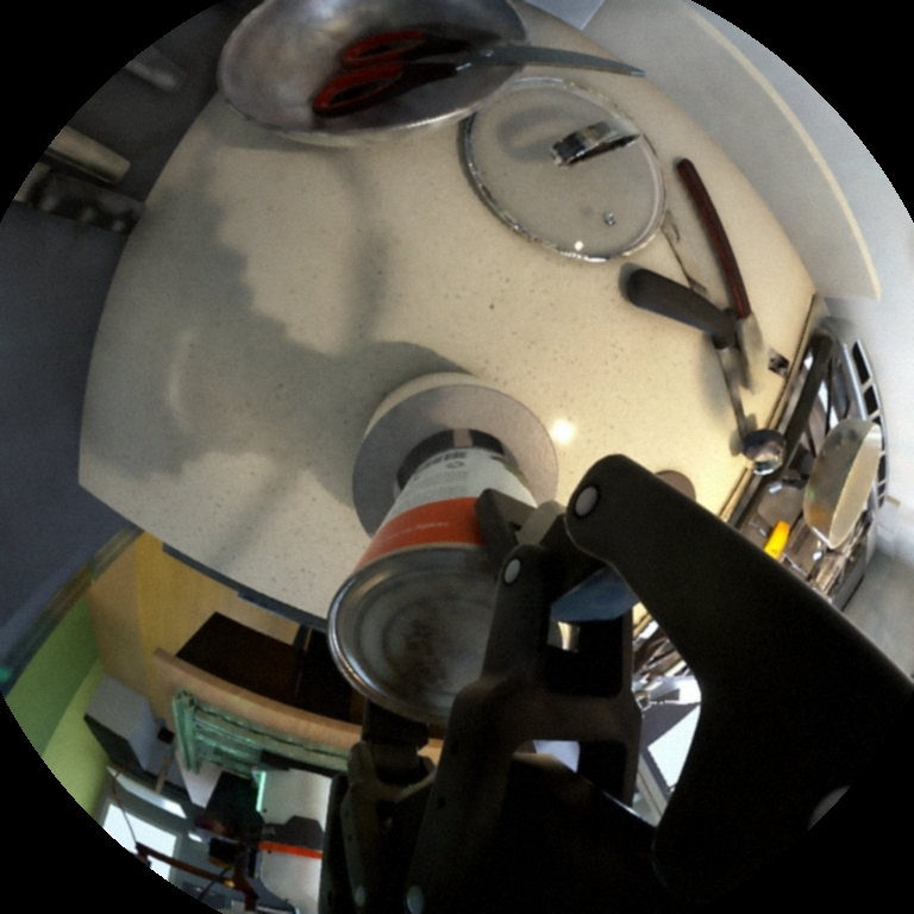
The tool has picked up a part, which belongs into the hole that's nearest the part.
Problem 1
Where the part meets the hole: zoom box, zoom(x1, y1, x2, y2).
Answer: zoom(260, 300, 630, 670)
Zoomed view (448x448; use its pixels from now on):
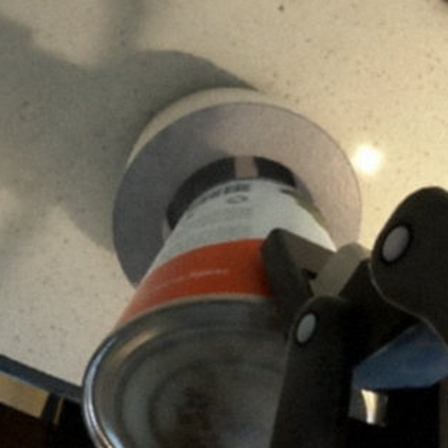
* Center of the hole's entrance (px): (242, 231)
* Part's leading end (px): (252, 255)
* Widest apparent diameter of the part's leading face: 160 px
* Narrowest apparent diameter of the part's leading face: 147 px
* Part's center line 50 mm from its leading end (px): (247, 309)
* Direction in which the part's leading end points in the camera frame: [0.06, -0.24, 0.97]
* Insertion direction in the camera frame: [-0.14, -0.33, 0.93]
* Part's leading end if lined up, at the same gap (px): (246, 243)
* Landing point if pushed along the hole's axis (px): (247, 244)
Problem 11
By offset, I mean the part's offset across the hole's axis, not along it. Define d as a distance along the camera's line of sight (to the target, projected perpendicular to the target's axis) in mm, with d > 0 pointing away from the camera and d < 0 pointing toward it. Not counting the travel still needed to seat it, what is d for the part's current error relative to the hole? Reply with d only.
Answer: 7.3
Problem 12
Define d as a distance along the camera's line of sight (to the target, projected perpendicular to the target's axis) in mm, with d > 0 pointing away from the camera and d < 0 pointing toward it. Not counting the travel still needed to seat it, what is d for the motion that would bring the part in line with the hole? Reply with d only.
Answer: -7.3
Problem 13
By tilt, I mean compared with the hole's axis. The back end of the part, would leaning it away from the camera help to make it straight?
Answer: Yes
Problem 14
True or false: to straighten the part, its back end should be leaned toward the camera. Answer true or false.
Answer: false
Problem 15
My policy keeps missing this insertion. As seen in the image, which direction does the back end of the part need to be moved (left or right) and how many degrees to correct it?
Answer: Right, 9 degrees
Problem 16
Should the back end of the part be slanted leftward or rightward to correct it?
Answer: It should be slanted rightward.
